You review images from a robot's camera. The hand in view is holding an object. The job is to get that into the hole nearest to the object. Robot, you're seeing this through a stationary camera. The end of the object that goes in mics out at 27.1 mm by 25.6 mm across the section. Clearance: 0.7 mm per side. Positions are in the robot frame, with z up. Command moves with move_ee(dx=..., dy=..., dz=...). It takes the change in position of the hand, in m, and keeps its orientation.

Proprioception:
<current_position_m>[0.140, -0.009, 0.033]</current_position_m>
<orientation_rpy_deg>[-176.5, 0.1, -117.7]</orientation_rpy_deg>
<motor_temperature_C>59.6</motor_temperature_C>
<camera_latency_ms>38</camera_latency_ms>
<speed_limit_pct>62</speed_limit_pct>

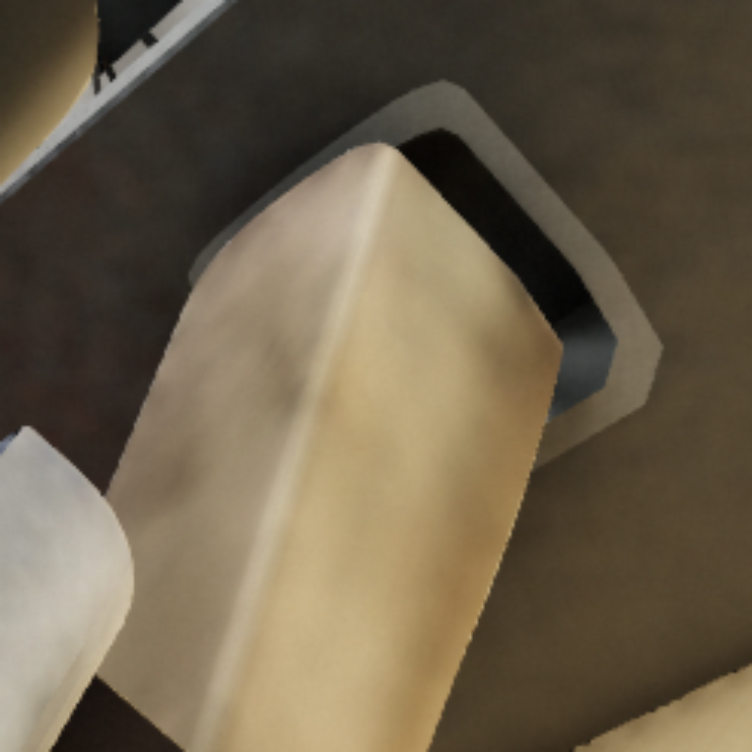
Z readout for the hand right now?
0.033
